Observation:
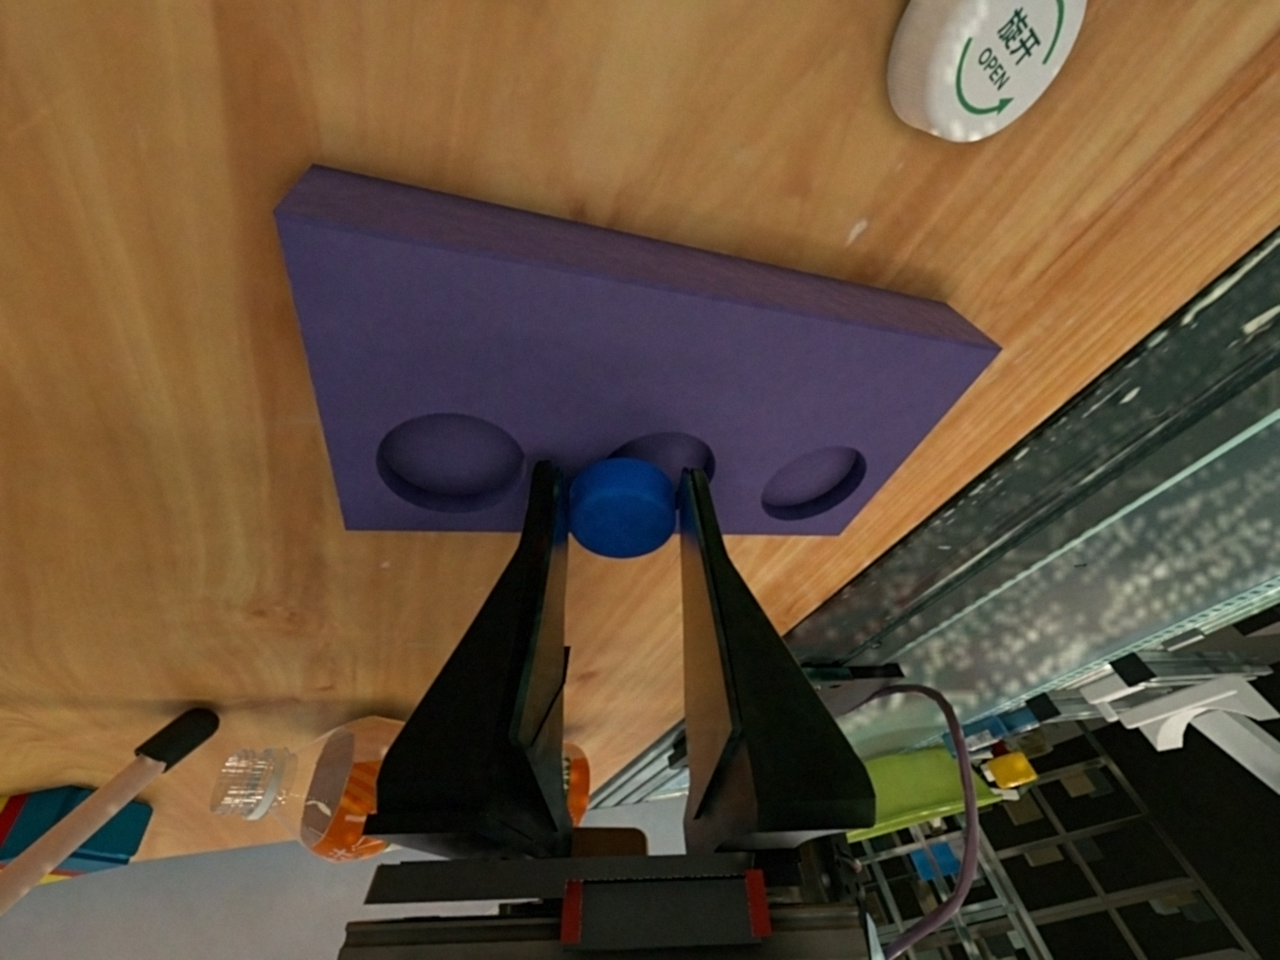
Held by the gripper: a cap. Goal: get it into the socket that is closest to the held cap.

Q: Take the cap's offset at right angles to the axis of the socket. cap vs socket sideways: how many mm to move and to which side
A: 11.0 mm, right
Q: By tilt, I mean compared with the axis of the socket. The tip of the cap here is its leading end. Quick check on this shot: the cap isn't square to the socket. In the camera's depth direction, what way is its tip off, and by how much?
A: Away from the camera, 6°
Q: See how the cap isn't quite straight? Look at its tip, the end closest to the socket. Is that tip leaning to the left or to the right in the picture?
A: Right
